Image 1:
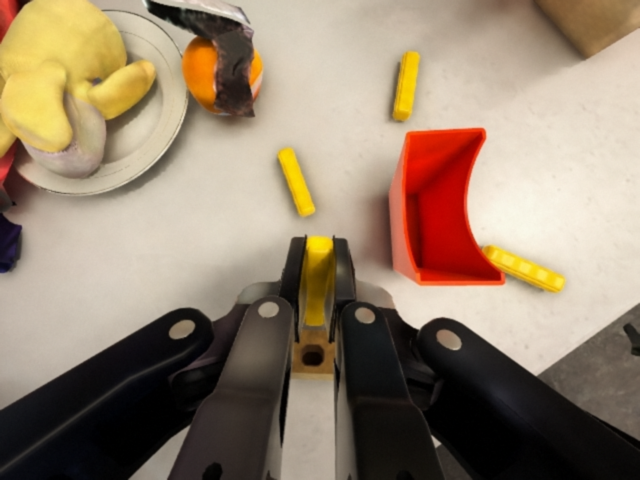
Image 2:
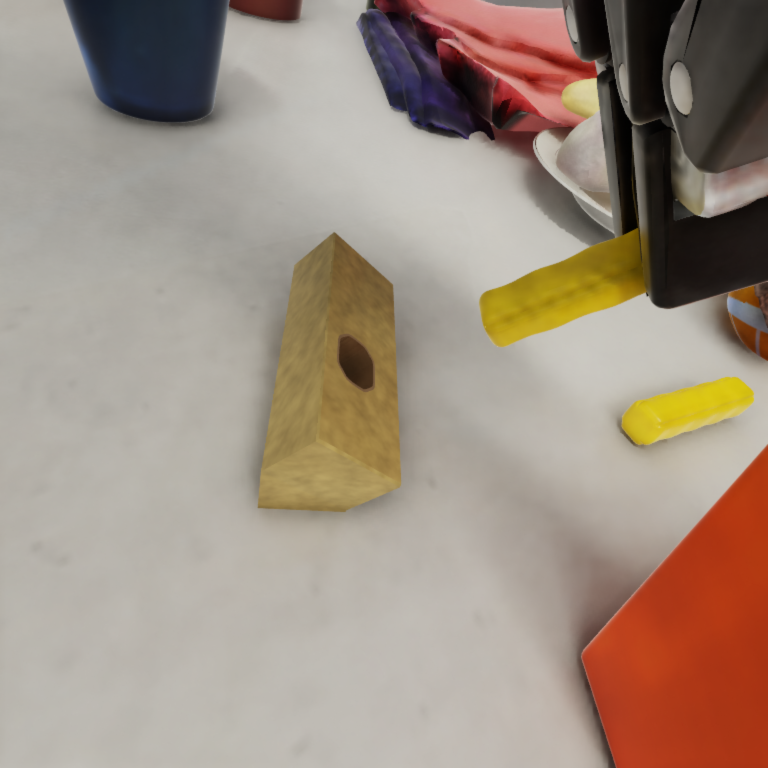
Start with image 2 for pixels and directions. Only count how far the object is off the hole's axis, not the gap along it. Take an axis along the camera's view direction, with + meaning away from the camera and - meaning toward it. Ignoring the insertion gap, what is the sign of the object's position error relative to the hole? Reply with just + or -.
+
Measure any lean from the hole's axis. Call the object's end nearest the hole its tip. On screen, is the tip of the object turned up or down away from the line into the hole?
up
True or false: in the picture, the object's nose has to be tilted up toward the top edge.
False
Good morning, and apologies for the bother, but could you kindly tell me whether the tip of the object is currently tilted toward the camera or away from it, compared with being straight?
Toward
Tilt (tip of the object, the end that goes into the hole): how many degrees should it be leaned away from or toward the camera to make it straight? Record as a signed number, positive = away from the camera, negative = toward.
7°
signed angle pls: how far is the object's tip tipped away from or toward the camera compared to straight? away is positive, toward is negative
-7°
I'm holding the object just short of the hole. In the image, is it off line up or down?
down
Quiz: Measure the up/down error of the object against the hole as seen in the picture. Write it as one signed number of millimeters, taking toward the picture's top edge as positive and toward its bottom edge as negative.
-7.6 mm
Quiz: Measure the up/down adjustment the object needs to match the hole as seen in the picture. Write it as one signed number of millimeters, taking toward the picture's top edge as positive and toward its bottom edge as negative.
+7.6 mm
